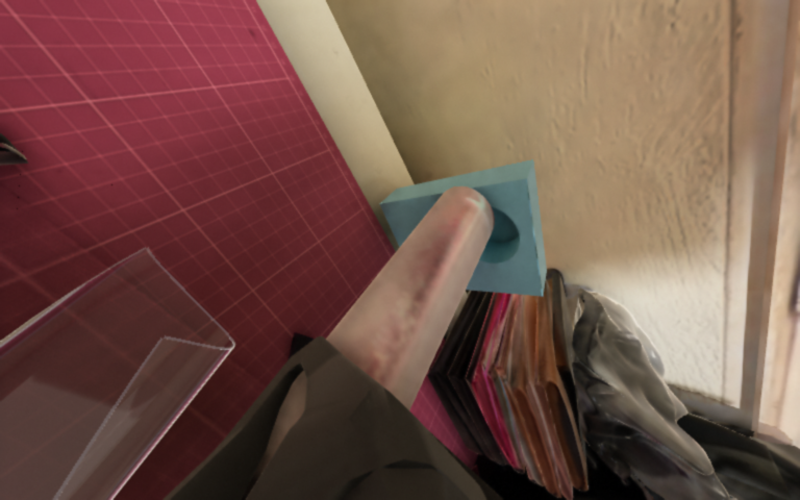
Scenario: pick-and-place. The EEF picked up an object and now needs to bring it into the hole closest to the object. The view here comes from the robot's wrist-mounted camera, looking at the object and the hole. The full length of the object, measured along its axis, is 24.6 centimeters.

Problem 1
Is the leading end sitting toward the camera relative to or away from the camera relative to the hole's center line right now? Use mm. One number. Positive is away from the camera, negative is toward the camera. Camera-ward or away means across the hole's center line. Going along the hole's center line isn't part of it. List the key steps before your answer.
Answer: Leading end at (465, 216), hole at (486, 236)
Gap along the axis ≈ 2.1 mm
Pushed straight in, it lands at (466, 214)
Its miss has a component of 11.3 px toward the camera
Scale that way ≈ 1.2 px/mm
Offset = 11.3 / 1.2 = 9.4 mm
Answer: -9.4

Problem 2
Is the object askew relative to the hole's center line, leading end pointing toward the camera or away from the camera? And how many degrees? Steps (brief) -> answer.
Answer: If it were straight, the object would be seen about 35° from end-on
It's seen about 36° from end-on
Its rear end leans 36 - 35 = 1° away from the camera, so its leading end points toward the camera
Answer: toward, 1°
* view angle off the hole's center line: 37°
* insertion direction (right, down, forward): [0.48, -0.60, 0.64]
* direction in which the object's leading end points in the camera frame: [0.49, -0.60, 0.63]
